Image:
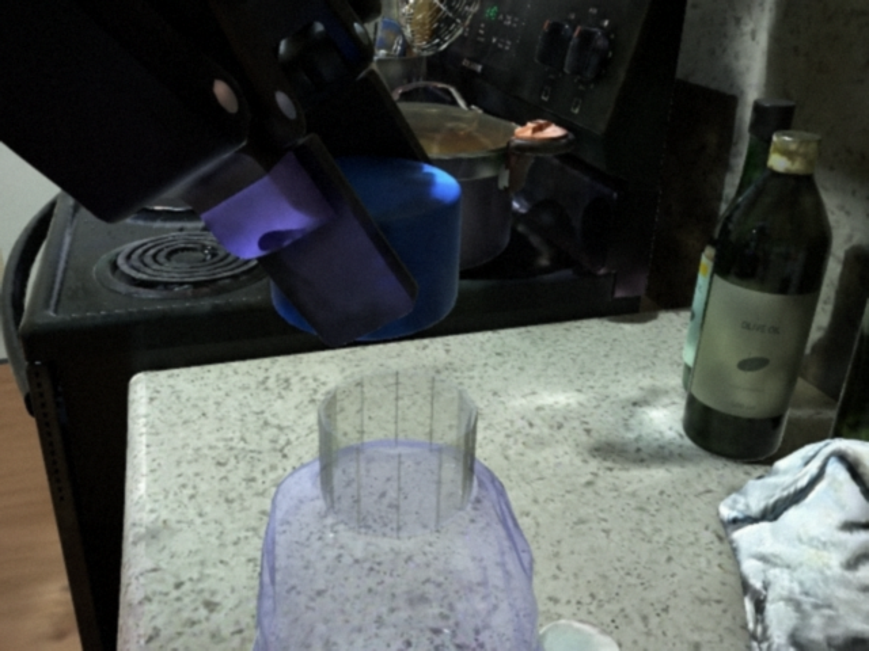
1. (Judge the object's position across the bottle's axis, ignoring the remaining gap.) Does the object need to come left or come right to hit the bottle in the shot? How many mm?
Right, 7.6 mm

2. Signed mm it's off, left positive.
7.6 mm

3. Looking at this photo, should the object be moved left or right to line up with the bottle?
It should be moved right.

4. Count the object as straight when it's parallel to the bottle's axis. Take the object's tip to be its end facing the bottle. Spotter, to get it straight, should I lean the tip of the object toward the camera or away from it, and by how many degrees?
Toward the camera, 4°

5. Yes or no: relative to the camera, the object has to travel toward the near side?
Yes

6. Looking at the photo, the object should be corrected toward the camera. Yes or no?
Yes
